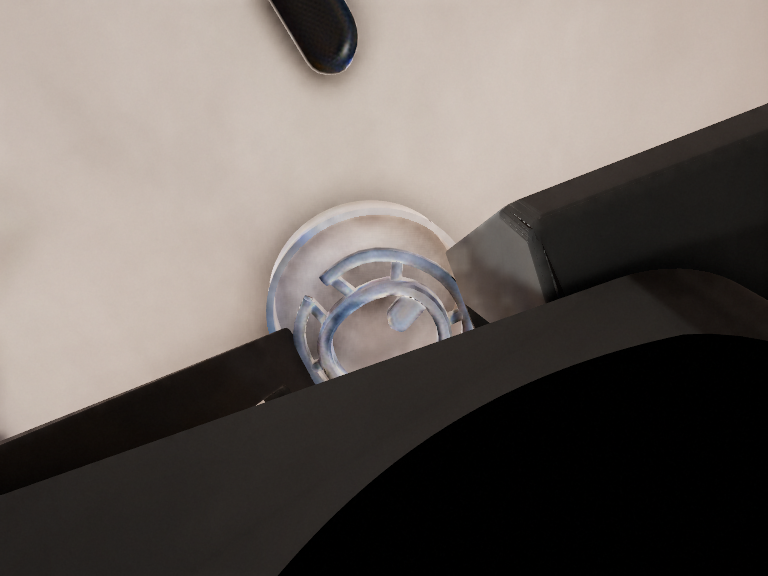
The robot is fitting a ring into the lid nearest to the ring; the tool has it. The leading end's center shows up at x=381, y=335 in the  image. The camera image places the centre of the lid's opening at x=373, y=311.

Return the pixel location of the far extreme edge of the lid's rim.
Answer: x=403, y=386
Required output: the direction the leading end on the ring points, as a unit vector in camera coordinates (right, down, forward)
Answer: [-0.01, -0.39, 0.92]
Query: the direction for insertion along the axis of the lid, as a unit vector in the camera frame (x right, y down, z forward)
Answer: [-0.19, -0.38, 0.91]
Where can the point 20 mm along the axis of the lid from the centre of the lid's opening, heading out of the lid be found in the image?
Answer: x=391, y=355
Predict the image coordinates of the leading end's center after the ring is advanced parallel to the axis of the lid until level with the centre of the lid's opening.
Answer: x=375, y=320
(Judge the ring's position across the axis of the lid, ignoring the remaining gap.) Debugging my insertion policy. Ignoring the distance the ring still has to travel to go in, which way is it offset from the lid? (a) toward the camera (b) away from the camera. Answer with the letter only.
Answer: b
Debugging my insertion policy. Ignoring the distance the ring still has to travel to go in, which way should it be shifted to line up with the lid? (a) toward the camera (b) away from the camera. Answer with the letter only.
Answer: a
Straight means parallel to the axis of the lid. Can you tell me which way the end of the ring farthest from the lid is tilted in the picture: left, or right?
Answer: Left
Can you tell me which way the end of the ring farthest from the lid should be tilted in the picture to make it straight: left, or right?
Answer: Right
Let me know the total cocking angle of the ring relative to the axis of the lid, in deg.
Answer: 10.3 degrees
